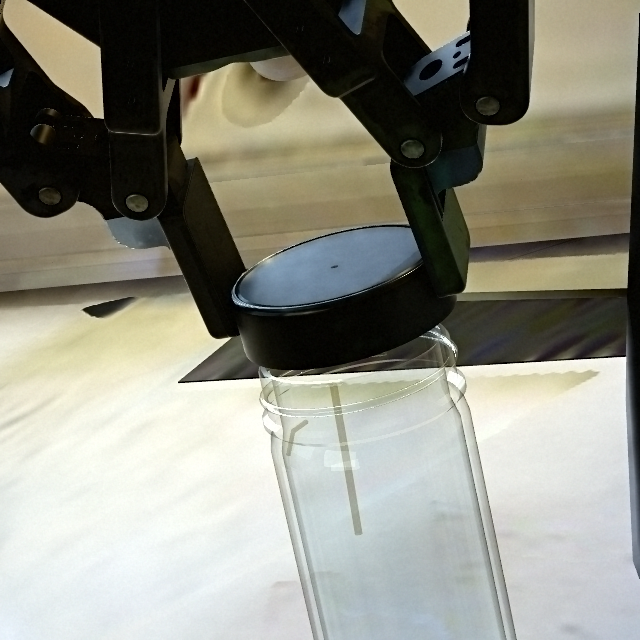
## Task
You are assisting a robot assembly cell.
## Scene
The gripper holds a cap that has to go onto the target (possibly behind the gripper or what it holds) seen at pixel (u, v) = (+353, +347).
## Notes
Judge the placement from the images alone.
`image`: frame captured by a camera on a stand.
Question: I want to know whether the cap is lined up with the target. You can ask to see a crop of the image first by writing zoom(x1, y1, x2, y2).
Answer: zoom(210, 200, 580, 570)
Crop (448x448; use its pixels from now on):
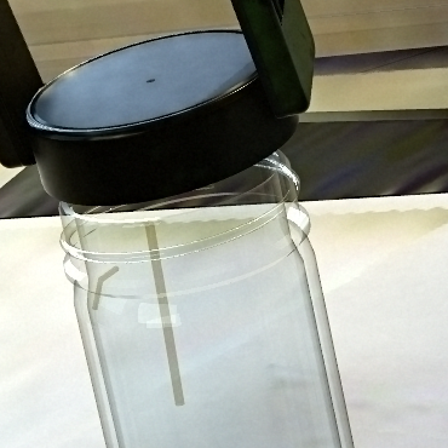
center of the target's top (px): [173, 179]
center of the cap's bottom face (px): [170, 149]
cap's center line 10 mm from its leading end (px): [156, 100]
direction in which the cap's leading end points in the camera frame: [0.26, 0.91, 0.33]
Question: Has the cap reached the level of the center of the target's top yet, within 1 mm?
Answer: no
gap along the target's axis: 5.8 mm
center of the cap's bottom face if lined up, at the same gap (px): [167, 150]
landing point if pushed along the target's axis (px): [176, 178]
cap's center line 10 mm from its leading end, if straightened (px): [160, 99]
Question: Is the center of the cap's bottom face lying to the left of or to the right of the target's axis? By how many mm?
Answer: right, 0.6 mm
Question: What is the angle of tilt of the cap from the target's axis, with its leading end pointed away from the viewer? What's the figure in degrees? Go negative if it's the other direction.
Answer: 2
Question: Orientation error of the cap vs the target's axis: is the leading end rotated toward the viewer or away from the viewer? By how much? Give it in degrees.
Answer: away, 2°
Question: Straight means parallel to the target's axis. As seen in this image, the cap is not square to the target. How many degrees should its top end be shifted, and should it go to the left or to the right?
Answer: 4 degrees, to the right
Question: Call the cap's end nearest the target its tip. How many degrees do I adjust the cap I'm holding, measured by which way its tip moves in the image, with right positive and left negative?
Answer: -4°
